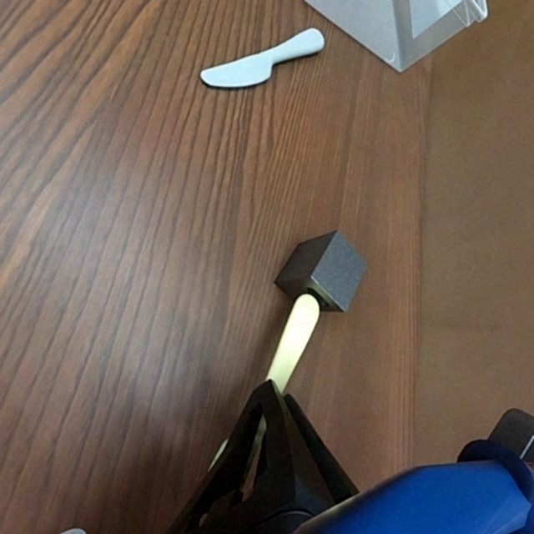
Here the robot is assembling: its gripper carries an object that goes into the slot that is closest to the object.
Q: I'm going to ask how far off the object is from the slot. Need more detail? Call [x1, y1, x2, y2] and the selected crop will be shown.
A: [240, 260, 380, 400]
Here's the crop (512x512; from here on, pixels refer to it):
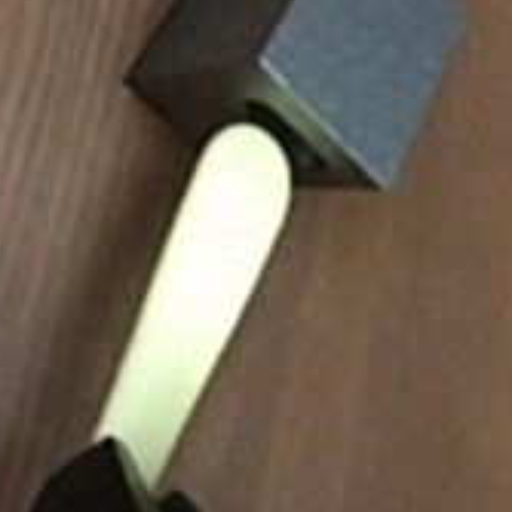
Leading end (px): (263, 137)
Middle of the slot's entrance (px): (285, 136)
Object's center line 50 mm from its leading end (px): (170, 356)
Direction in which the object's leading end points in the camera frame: [0.43, -0.70, 0.57]
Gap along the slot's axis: 0.2 mm
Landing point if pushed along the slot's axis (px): (263, 137)

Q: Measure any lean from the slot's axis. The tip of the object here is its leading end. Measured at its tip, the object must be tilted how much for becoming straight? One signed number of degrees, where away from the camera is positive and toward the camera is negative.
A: -8°

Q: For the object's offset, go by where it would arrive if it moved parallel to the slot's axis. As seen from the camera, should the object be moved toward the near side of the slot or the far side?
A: near

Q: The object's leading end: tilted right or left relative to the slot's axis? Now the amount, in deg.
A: Left, 5°

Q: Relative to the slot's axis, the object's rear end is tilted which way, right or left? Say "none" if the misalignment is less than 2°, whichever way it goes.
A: Right
